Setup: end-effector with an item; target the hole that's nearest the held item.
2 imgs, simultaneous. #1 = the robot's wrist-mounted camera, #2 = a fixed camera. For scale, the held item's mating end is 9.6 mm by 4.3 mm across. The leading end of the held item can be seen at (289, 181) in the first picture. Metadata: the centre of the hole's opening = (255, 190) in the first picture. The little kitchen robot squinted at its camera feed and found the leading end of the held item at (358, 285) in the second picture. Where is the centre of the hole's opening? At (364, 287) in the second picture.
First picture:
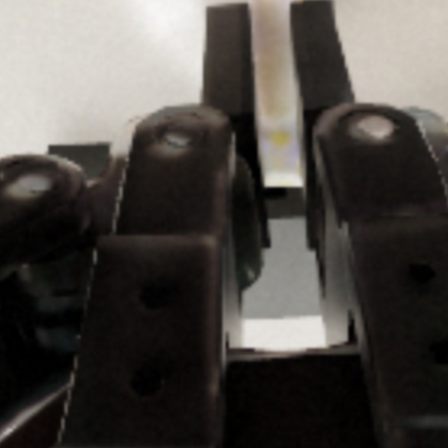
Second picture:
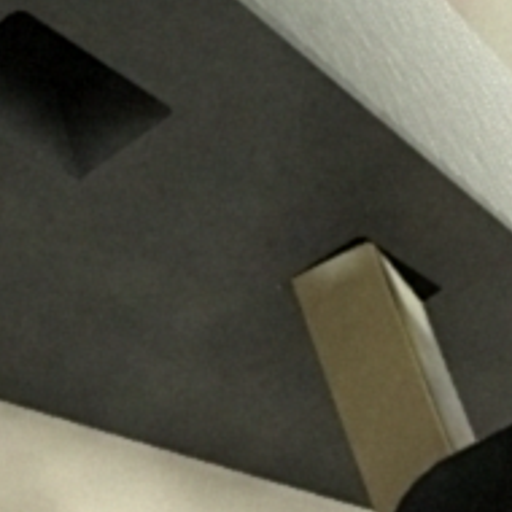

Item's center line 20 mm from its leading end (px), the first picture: (282, 81)
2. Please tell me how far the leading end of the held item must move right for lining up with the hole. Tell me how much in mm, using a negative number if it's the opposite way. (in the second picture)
0.3
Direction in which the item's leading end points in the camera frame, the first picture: [0.08, 0.89, 0.45]
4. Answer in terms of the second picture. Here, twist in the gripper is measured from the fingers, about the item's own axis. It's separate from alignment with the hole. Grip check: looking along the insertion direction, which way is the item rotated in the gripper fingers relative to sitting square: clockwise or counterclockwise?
Clockwise
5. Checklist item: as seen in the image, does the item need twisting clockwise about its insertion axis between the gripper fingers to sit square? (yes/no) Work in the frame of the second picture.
No
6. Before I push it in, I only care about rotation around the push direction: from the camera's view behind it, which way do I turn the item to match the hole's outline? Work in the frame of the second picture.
Counterclockwise
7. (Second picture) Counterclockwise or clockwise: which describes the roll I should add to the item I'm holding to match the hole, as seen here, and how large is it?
Counterclockwise, 10.5°.
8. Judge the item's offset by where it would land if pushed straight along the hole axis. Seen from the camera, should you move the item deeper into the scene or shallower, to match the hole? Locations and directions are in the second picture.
Deeper
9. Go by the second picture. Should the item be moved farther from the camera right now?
Yes
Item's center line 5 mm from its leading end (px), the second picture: (390, 370)
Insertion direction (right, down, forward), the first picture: [0.08, 0.88, 0.47]
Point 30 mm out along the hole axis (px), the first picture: (241, 41)
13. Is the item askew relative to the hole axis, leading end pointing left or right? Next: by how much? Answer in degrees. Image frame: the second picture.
1.2° right
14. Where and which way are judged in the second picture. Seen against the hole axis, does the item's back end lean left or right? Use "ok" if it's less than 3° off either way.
ok
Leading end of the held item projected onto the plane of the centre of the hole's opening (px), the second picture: (339, 237)
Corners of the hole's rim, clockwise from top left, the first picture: (226, 182), (285, 179), (286, 198), (225, 201)
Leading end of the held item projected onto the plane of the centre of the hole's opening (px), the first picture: (290, 194)
